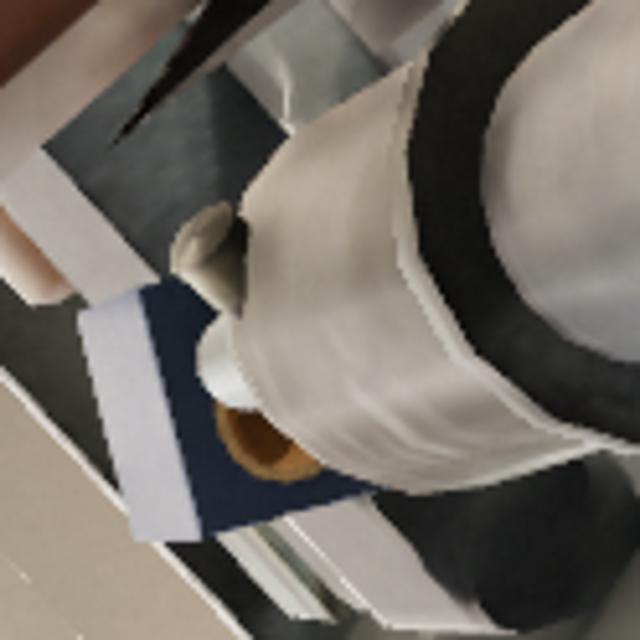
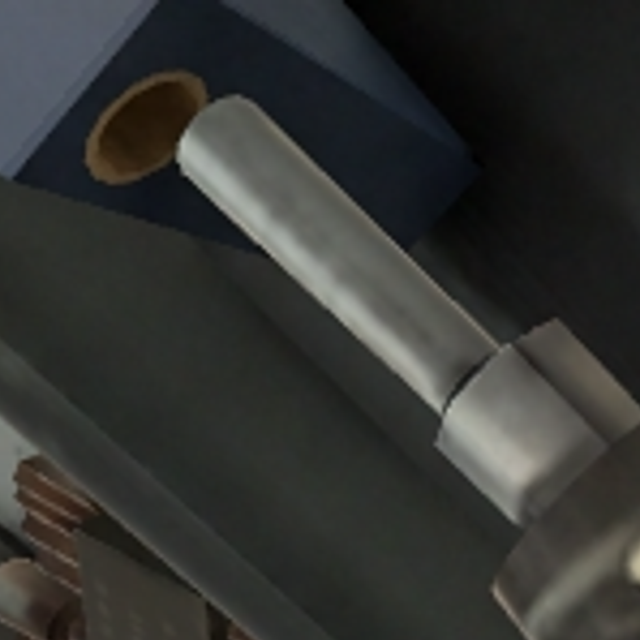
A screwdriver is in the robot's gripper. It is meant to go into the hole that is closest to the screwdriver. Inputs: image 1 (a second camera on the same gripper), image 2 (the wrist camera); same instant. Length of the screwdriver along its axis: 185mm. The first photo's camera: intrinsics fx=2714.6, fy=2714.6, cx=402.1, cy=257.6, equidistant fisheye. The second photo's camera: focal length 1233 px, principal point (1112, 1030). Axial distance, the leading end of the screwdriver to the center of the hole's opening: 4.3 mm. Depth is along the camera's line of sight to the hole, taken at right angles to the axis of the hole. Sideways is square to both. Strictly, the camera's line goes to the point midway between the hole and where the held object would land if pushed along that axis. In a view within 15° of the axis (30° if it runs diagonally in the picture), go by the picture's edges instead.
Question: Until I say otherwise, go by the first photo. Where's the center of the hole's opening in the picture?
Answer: (282, 408)
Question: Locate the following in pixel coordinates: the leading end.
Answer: (244, 360)
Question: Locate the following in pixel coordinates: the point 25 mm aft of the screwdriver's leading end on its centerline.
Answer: (339, 325)
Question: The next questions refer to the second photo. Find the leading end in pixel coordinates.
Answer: (210, 130)
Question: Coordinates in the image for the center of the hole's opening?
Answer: (148, 128)
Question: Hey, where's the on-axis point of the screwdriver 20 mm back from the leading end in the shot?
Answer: (433, 357)
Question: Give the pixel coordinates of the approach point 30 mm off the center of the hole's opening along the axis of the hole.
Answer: (465, 455)
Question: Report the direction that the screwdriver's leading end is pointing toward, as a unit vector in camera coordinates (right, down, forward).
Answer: [-0.64, -0.66, -0.40]
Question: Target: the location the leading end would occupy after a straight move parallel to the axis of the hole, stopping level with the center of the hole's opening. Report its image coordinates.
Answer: (159, 76)
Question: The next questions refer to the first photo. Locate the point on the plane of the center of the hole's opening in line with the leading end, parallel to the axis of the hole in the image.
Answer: (230, 364)
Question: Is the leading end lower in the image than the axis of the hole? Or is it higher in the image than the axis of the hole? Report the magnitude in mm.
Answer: 4.3 mm higher
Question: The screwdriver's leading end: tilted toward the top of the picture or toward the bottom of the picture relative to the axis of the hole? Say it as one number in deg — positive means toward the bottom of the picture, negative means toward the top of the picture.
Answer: 1
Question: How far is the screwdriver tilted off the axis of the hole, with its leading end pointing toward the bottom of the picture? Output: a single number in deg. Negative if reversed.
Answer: 1
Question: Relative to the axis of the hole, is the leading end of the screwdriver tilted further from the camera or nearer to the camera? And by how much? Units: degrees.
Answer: 0°
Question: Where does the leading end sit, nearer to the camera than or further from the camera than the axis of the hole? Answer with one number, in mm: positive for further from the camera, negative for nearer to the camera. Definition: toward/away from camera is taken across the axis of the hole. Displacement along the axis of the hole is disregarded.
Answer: -3.2
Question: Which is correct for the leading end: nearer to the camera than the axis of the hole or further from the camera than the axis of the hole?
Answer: nearer
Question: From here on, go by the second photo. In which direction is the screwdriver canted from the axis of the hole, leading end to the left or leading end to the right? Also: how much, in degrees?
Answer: 1° left
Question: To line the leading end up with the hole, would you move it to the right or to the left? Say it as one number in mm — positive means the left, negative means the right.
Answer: 3.4
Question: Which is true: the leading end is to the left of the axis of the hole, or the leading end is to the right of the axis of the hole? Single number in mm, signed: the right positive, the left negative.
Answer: 3.4
